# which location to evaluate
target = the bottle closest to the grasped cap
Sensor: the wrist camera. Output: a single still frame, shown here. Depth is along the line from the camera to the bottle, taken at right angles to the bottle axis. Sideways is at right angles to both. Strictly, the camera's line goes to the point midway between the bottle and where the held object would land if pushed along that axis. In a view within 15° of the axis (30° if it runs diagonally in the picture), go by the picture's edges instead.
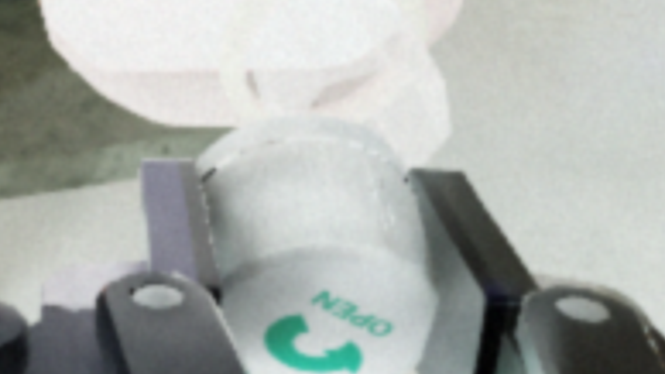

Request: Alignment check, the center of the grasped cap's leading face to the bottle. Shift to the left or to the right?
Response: Right
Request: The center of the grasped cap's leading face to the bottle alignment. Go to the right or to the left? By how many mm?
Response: Right, 13 mm
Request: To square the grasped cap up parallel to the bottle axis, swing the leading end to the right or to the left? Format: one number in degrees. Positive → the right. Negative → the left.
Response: -8.0
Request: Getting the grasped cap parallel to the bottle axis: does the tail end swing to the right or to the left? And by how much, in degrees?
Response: Right, 8.0°
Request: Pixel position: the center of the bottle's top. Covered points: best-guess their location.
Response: (366, 133)
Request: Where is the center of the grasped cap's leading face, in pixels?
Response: (292, 201)
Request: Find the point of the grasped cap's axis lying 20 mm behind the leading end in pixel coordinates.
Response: (308, 313)
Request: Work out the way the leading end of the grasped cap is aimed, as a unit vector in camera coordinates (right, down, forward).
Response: [0.00, -0.68, 0.74]
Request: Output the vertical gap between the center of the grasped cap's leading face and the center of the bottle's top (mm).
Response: 10 mm
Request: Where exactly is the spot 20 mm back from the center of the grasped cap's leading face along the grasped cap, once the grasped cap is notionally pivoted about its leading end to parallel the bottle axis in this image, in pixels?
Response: (331, 309)
